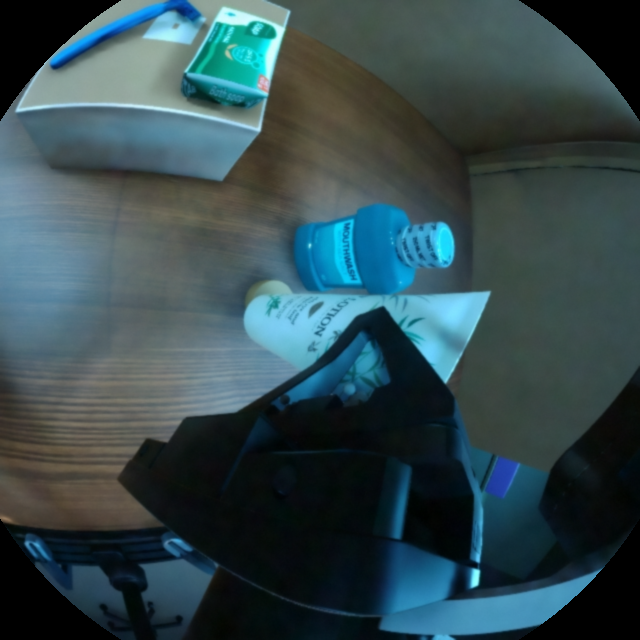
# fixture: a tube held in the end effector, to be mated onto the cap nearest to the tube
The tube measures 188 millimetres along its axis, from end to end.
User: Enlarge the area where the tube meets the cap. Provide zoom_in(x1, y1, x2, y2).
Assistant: zoom_in(140, 160, 440, 460)
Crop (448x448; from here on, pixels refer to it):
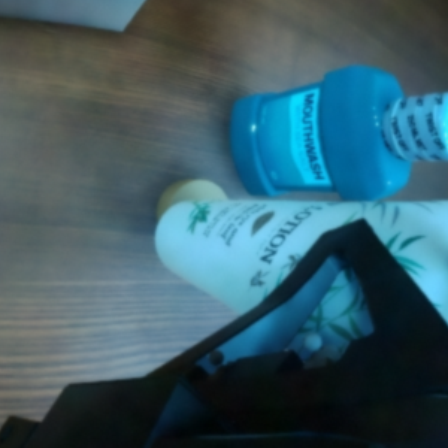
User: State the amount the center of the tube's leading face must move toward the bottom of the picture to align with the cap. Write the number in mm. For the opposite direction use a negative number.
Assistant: -16
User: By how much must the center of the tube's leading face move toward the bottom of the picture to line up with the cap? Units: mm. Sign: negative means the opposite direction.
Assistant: -16
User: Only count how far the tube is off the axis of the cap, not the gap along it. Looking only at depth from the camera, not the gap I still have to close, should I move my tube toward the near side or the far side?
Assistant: Toward the far side.
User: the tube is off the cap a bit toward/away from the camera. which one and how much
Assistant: toward, 8 mm
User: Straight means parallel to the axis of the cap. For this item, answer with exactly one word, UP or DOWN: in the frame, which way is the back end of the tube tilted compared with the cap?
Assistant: UP
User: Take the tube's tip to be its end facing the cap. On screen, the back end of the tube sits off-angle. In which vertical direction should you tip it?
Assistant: Down
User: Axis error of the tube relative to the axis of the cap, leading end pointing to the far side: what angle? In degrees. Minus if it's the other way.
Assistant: 4
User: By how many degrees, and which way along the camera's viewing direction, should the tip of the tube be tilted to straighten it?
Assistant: 4° toward the camera
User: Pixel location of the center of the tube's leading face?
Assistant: (190, 238)
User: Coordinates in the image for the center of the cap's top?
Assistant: (201, 214)
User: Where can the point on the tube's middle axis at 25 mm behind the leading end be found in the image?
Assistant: (206, 241)
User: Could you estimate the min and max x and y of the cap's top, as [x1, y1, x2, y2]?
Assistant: [167, 178, 231, 250]
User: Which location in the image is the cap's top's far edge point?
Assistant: (230, 221)
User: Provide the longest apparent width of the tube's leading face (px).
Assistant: 75 px
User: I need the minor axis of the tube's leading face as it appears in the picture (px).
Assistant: 69 px
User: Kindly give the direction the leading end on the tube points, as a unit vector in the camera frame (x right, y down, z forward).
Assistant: [-0.54, -0.08, 0.84]
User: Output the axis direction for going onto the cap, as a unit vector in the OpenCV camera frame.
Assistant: [-0.59, -0.11, 0.80]
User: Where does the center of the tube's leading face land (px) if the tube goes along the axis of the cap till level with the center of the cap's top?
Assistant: (185, 237)
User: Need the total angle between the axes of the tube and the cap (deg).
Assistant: 4°
